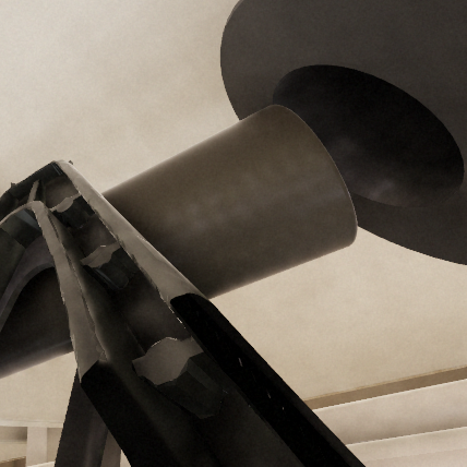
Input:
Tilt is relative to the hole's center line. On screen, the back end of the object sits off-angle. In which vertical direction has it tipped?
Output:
Up
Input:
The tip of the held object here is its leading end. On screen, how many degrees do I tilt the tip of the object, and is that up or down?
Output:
20°, up
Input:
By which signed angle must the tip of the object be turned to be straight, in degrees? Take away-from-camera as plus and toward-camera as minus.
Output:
+7°
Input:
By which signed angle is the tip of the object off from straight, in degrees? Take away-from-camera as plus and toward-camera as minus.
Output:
-7°
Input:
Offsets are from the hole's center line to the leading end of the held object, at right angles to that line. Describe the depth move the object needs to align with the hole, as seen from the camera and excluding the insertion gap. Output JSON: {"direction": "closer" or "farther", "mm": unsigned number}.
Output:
{"direction": "closer", "mm": 2.8}
